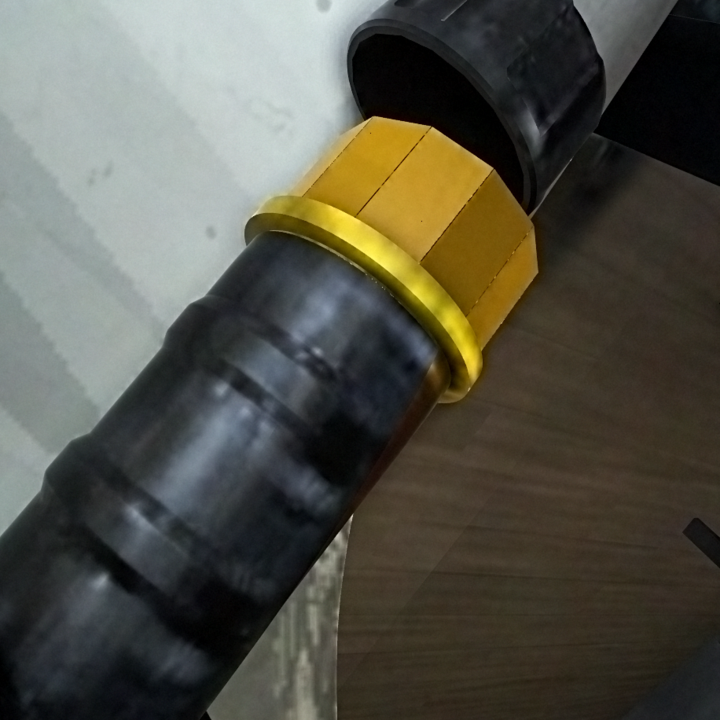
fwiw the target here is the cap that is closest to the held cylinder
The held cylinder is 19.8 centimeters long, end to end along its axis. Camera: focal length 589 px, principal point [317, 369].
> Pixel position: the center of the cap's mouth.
[433, 136]

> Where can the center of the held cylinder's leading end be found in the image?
[429, 218]

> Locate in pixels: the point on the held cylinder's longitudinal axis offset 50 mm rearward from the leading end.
[268, 418]

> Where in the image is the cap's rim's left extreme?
[354, 52]

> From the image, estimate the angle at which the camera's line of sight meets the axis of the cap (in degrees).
64 degrees

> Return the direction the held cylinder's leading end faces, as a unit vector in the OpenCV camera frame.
[0.61, -0.76, 0.23]

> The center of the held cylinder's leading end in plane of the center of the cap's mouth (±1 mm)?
No

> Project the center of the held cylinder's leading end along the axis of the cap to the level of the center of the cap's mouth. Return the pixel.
[487, 159]

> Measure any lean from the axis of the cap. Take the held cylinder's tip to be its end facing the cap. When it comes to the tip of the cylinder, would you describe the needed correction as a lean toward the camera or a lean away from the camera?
Toward

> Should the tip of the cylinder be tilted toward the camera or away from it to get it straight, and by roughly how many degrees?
Toward the camera, 11°

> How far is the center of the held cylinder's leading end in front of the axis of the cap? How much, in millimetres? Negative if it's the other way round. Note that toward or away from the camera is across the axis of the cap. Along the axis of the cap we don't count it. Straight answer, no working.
10.3

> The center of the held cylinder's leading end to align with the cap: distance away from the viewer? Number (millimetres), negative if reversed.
10.3
